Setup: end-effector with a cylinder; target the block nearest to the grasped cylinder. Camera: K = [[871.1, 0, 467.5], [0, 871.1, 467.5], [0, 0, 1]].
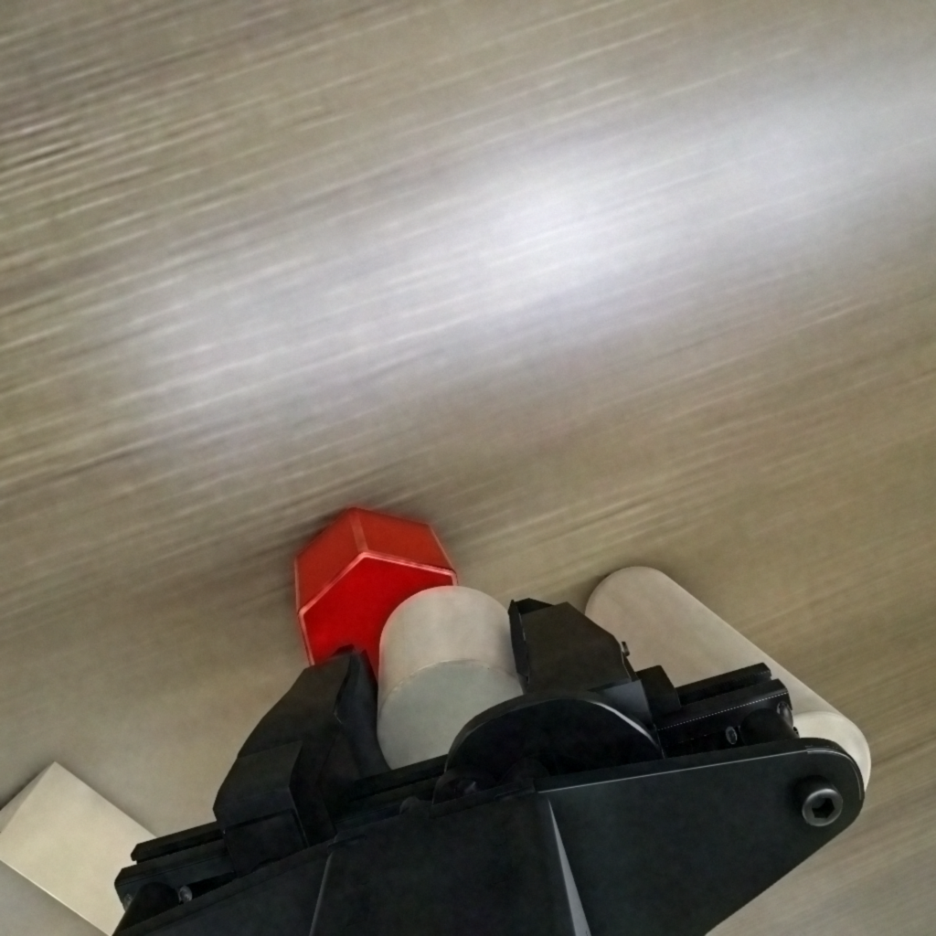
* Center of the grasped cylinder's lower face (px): [449, 646]
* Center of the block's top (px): [386, 633]
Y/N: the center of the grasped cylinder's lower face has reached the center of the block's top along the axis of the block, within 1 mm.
No
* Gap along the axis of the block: 21.7 mm
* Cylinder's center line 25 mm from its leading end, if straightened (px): [472, 703]
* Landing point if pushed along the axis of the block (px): [434, 607]
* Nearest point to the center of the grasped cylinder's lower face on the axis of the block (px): [396, 675]
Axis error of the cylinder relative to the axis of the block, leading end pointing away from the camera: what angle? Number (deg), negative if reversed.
-5
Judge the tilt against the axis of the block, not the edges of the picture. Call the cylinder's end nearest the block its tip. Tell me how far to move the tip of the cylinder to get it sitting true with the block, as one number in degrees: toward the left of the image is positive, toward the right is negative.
9°
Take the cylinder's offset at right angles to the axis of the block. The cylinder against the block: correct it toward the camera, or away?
away
